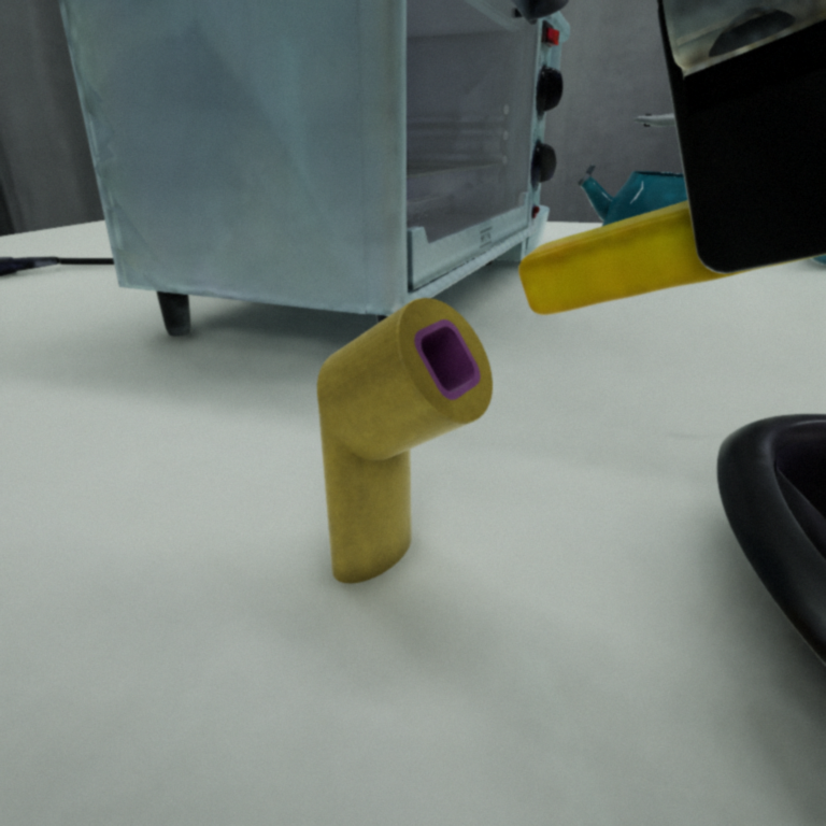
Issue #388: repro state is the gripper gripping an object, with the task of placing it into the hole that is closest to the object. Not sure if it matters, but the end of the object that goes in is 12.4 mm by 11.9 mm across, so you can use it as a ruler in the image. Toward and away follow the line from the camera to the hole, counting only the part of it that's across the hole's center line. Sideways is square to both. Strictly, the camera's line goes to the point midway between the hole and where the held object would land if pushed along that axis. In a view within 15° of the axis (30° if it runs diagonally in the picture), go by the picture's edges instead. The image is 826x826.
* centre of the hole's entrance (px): (448, 358)
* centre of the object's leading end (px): (531, 283)
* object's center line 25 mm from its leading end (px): (667, 247)
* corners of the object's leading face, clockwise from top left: (510, 264), (532, 247), (549, 300), (529, 319)
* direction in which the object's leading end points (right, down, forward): [-0.77, 0.09, 0.63]
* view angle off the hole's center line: 54°
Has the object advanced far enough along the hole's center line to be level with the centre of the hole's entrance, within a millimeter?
no
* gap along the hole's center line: 25.7 mm
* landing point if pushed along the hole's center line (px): (436, 338)
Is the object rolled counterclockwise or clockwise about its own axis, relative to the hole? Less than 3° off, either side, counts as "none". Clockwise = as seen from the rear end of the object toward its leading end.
counterclockwise
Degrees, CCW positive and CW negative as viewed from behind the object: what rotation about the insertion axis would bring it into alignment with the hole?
-7°
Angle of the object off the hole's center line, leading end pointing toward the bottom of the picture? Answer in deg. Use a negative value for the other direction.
-15
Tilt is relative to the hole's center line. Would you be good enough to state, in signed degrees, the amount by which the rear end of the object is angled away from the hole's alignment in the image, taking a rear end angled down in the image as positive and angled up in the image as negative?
+15°
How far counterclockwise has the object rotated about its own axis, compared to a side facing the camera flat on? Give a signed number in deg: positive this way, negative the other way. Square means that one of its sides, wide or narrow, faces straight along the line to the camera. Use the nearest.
13
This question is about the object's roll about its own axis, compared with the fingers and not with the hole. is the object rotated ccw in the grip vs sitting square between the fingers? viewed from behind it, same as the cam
yes
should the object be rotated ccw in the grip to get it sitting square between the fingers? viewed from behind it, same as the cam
no
